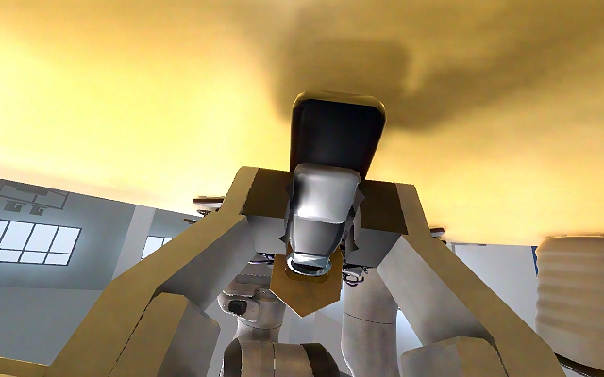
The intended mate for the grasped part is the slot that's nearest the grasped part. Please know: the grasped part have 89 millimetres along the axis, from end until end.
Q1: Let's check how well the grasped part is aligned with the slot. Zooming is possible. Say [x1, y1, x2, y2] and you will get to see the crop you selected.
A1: [160, 137, 400, 377]
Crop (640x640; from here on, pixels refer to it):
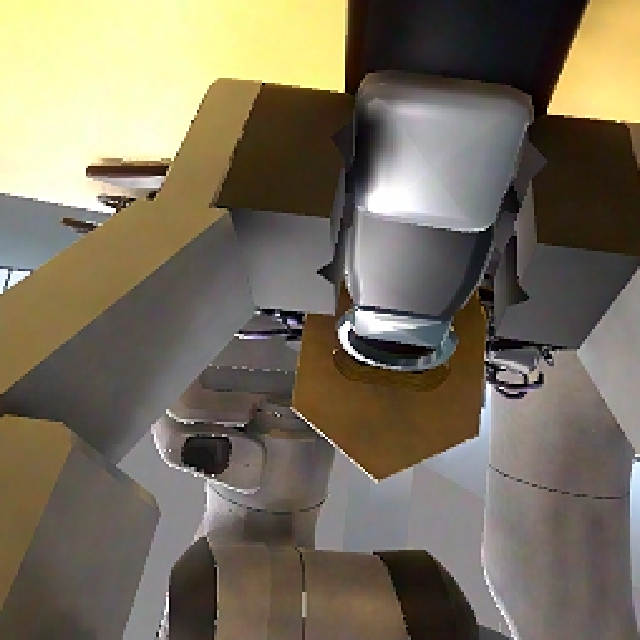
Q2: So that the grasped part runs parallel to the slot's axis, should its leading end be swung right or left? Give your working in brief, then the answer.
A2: Leading end at (391, 364)
50 mm back along its center line: (422, 207)
If it were straight, that would be at (387, 407)
The difference has a component of 38.1 px right
At about 8.72 px/mm, that's 38.1 / 8.72 = 4.4 mm
Its back end leans asin(4.4 / 50) = 5° that way, so its leading end points left
So: Right
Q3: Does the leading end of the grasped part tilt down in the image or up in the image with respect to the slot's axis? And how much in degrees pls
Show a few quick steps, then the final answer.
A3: Leading end at (391, 364)
50 mm back along its center line: (422, 207)
If it were straight, that would be at (387, 407)
The difference has a component of 199.5 px up in the image
At about 9.02 px/mm, that's 199.5 / 9.02 = 22.1 mm
Its back end leans asin(22.1 / 50) = 26° that way, so its leading end points down in the image
So: Down, 26 deg
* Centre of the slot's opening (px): (390, 363)
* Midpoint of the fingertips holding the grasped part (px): (433, 134)
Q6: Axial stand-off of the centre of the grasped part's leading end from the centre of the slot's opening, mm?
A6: Can't tell exactly from nearly end-on: about 0 to 8 mm. A look from the side would help.
